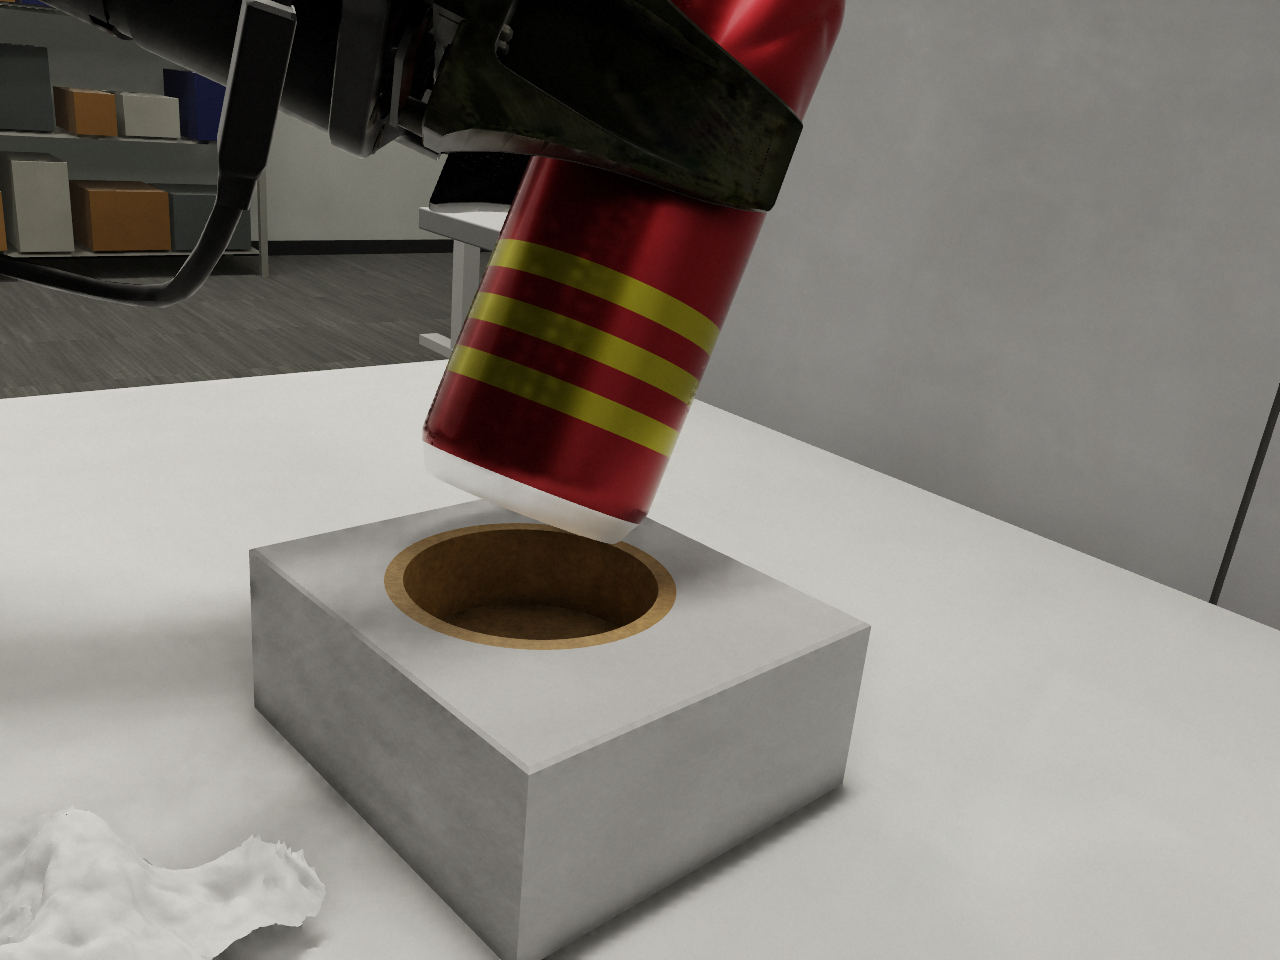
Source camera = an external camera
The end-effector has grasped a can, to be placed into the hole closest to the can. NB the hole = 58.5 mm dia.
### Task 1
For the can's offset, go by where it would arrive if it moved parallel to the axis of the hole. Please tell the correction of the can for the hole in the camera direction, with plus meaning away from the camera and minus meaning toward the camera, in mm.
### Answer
-12.9 mm
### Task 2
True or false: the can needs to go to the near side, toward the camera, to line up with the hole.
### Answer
True
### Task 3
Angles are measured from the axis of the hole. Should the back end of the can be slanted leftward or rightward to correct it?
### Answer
It should be slanted leftward.
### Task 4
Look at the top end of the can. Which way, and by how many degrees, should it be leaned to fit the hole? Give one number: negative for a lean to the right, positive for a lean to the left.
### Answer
+18°
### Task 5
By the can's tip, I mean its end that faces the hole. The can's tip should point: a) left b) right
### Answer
b
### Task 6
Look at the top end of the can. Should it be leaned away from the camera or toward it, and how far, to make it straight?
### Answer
Toward the camera, 18 degrees
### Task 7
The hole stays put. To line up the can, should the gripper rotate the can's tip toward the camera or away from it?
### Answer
Rotate the tip 18° away from the camera.
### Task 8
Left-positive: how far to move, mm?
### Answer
-3.6 mm
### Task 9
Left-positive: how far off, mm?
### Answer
3.6 mm
